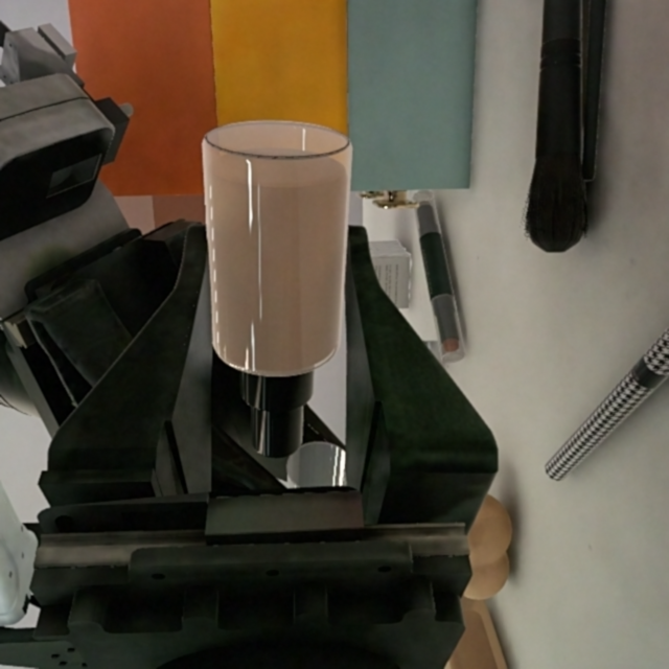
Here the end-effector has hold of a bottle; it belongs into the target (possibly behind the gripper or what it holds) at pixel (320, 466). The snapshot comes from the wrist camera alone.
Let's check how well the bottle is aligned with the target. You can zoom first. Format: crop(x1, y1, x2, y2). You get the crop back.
crop(150, 210, 460, 520)
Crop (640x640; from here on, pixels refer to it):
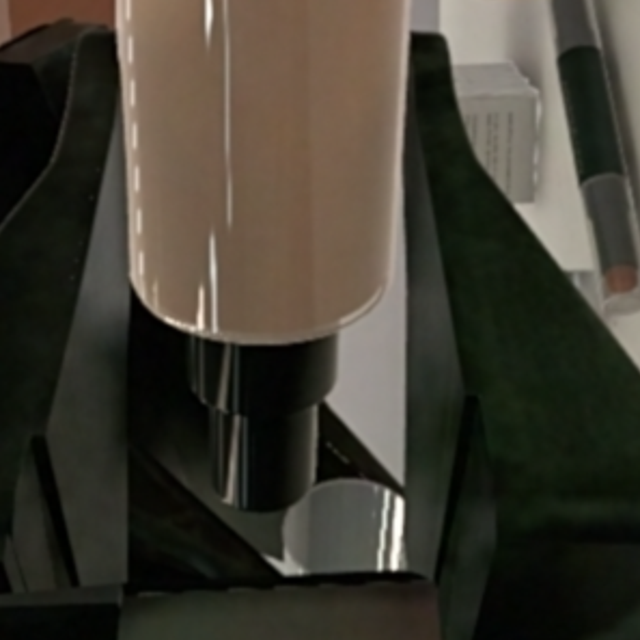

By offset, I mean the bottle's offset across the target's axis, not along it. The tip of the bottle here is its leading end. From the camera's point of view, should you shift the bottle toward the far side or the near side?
The far side

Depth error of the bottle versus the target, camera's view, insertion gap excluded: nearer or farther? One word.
nearer

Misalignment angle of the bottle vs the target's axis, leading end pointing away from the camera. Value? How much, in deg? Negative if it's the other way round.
-9.3

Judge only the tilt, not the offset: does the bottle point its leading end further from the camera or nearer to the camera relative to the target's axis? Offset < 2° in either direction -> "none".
nearer

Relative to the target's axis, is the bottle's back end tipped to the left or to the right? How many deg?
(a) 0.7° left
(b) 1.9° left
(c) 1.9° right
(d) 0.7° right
b

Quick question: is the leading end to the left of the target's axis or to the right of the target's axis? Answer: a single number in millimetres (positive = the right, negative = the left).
-15

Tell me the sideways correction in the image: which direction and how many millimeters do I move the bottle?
Right, 15 mm
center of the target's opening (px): (352, 531)
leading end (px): (262, 483)
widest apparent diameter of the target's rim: 131 px
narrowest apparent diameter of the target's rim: 102 px
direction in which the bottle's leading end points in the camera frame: [-0.05, 0.86, 0.50]
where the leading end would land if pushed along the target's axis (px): (260, 534)
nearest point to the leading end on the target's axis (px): (357, 480)
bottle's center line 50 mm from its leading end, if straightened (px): (271, 232)
